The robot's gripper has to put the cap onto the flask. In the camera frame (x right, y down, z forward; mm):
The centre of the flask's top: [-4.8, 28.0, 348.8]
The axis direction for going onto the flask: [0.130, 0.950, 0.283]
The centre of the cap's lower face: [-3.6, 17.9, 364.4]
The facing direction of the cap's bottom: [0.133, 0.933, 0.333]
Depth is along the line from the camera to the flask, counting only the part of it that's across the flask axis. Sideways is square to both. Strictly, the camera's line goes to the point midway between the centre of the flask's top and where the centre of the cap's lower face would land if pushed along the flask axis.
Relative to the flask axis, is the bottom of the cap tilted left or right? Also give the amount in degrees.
Right, 0.4 deg
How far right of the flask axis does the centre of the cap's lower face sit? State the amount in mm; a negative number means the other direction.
3.0
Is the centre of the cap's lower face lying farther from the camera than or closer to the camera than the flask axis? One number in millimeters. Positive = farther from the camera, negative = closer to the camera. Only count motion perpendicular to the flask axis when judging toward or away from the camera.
17.6
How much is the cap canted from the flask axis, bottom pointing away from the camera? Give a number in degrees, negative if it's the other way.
3.0
